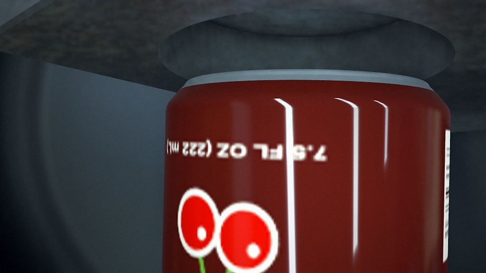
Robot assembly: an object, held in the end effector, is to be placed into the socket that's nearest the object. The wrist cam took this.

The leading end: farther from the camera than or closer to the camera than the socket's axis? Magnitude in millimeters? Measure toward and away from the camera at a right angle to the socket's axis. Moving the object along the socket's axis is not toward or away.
Farther, 0.3 mm
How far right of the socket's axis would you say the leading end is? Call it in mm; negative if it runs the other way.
+0.6
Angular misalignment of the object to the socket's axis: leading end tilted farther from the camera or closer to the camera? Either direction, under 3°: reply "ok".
Closer
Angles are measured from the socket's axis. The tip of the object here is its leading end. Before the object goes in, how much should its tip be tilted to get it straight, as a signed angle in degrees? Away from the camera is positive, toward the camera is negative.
+8°
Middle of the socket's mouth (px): (301, 65)
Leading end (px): (303, 85)
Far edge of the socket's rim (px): (301, 96)
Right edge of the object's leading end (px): (429, 86)
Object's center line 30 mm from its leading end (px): (300, 226)
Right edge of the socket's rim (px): (448, 65)
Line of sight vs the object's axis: 84°
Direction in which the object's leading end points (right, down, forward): [0.02, -1.00, 0.01]
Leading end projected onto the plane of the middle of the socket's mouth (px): (304, 65)
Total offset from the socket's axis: 0.7 mm
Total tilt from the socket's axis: 8°
